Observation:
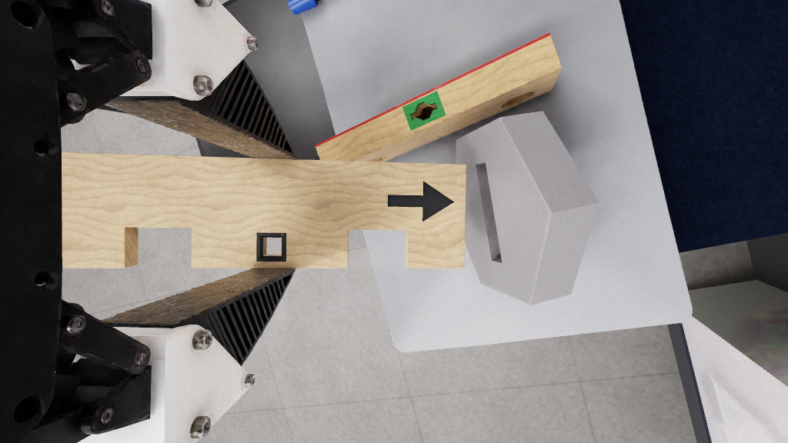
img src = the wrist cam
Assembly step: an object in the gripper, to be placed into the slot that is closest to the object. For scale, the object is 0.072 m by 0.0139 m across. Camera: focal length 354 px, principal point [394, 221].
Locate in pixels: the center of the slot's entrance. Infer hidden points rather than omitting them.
[488, 212]

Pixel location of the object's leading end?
[462, 216]

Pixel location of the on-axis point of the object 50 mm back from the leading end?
[392, 215]

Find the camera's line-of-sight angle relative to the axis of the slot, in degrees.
63°

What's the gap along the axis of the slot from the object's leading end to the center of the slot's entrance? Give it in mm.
22.6 mm

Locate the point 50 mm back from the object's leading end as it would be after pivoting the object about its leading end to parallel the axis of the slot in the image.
[395, 230]

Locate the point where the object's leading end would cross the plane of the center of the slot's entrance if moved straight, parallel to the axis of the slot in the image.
[491, 210]

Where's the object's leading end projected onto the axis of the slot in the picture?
[460, 218]

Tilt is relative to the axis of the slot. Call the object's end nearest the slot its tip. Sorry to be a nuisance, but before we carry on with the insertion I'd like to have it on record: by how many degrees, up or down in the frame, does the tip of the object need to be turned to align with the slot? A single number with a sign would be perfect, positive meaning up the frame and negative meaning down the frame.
+12°

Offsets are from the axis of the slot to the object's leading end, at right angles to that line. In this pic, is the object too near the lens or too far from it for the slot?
Too near

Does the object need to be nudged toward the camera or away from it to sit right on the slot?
Away from it

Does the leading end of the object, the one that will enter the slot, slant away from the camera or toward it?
toward

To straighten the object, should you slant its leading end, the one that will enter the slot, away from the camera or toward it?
away
